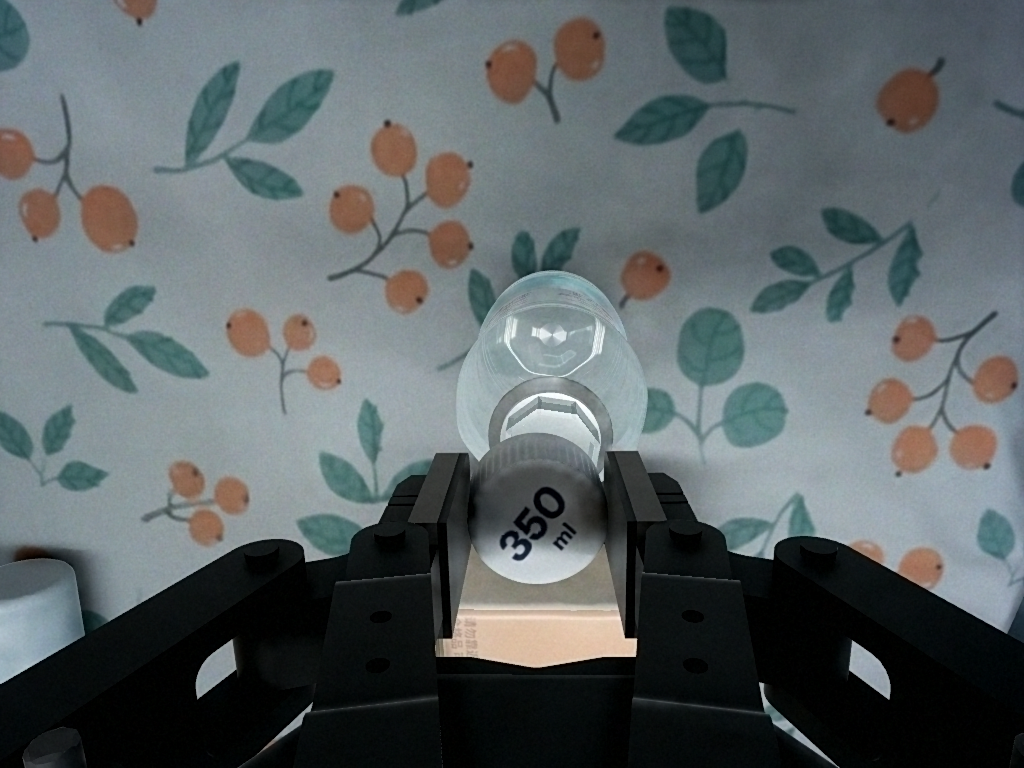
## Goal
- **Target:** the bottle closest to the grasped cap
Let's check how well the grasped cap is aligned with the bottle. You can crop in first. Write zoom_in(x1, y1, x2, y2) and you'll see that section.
zoom_in(450, 350, 690, 590)
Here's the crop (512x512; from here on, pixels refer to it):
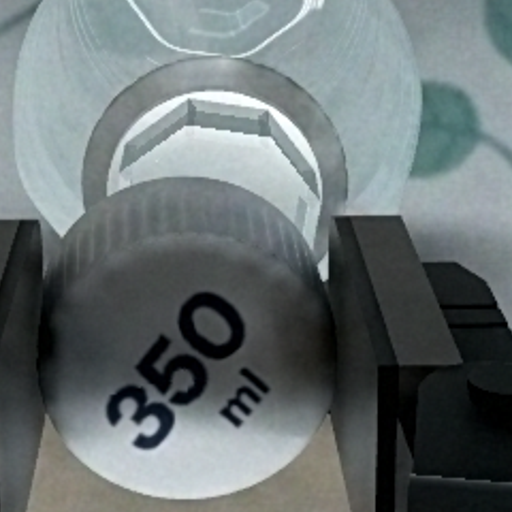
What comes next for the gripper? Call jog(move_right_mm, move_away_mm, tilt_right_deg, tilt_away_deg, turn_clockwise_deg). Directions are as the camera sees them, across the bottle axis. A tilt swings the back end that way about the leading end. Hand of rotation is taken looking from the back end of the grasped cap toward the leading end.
jog(3.1, -4.0, -5, -4, 0)
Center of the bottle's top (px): (213, 227)
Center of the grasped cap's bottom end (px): (181, 305)
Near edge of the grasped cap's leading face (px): (187, 174)
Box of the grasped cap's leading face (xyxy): [40, 175, 321, 427]
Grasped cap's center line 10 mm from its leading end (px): (186, 352)
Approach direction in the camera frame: [0.06, -0.25, 0.97]
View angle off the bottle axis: 20 deg
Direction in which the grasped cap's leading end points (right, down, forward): [-0.02, -0.32, 0.95]
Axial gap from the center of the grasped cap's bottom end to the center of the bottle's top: 13.1 mm
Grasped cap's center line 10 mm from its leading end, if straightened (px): (179, 345)
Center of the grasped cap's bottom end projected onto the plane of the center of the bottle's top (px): (184, 259)
